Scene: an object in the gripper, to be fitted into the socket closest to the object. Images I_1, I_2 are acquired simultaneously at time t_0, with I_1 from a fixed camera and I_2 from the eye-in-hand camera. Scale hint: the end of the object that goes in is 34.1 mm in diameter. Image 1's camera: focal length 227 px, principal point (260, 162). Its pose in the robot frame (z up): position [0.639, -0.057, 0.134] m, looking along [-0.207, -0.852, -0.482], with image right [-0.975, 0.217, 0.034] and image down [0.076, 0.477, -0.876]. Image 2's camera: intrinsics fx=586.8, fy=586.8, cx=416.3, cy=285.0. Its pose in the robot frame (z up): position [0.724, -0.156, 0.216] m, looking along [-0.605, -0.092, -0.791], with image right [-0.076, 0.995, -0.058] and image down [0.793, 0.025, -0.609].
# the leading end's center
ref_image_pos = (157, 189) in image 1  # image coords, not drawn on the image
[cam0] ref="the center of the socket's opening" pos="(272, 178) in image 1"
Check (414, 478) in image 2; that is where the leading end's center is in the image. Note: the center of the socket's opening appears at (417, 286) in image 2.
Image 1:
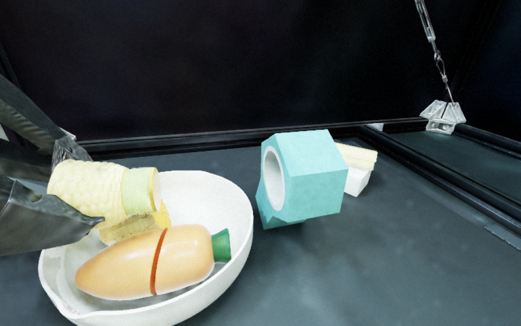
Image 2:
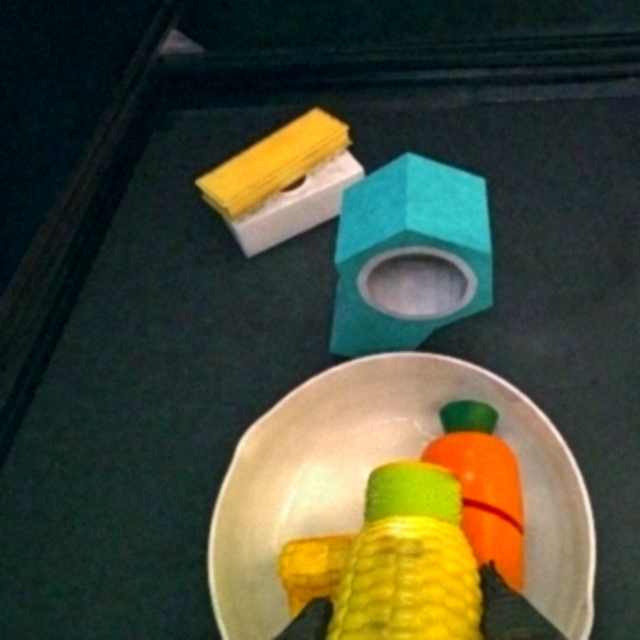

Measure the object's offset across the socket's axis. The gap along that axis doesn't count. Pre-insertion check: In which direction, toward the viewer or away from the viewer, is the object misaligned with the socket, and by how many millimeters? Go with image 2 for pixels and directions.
Toward the viewer, 2.5 mm

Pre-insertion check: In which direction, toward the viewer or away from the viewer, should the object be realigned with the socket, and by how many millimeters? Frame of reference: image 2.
Away from the viewer, 2.5 mm
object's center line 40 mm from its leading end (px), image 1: (72, 197)
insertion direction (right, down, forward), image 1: [0.96, -0.11, 0.26]
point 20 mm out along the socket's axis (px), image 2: (416, 335)
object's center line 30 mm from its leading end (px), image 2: (409, 602)
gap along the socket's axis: 67.6 mm
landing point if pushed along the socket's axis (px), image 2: (416, 281)
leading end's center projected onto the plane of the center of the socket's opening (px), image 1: (272, 174)
